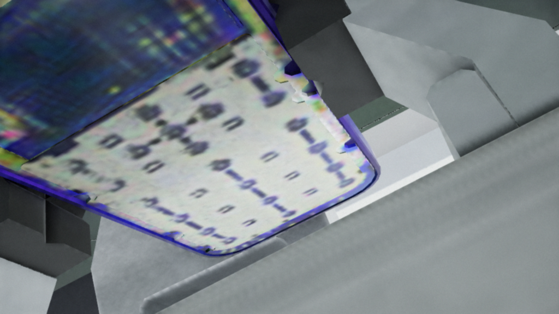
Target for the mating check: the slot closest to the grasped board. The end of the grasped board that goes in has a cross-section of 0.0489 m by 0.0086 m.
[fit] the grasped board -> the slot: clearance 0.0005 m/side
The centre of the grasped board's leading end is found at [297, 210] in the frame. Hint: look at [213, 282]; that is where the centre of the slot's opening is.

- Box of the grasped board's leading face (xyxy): [232, 168, 370, 255]

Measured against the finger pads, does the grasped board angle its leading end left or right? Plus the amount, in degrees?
Left, 1°
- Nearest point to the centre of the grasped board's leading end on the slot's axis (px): [180, 269]

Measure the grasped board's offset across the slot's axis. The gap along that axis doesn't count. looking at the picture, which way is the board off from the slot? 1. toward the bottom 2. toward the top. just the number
2

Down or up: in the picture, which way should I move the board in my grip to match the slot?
down

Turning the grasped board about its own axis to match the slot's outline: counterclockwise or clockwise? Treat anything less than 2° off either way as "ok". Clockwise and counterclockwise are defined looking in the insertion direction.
ok
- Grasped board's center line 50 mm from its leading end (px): [192, 132]
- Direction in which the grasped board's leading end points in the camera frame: [0.40, 0.36, 0.84]

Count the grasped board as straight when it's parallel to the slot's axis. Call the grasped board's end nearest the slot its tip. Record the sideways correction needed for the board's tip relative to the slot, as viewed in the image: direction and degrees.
Left, 5°

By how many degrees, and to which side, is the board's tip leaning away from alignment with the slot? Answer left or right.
5 degrees, right
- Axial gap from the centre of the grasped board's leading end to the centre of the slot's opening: 20.4 mm

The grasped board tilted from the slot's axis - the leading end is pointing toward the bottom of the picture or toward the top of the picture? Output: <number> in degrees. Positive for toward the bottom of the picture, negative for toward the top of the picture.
0
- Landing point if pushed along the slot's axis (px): [318, 231]

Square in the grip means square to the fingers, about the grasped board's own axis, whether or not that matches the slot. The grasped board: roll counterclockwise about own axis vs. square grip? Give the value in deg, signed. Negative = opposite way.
-1
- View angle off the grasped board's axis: 28°
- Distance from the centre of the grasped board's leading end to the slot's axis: 34.7 mm
